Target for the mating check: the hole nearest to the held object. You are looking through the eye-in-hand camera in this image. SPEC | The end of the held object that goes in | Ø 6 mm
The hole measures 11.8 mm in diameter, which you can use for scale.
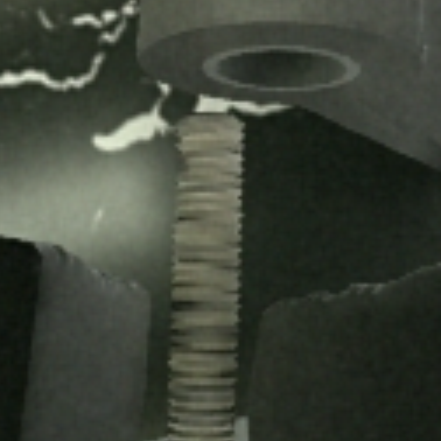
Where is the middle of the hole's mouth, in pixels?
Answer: [281, 70]

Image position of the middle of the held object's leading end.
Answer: [210, 117]

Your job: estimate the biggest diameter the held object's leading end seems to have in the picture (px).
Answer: 66 px

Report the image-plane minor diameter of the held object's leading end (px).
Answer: 17 px

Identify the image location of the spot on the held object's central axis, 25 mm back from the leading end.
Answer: [201, 400]

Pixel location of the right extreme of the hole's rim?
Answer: [347, 72]

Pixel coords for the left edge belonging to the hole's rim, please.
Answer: [214, 68]

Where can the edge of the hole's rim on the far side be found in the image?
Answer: [277, 87]

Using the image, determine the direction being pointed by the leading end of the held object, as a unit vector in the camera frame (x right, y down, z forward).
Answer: [0.03, -0.95, 0.31]

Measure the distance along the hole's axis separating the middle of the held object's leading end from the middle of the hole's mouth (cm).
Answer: 0.41 cm

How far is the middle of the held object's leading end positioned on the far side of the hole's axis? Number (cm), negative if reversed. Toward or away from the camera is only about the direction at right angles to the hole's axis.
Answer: 0.19

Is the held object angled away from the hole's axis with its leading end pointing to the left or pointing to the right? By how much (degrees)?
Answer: Left, 1°

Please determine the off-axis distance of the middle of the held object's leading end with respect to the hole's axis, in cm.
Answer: 0.64 cm
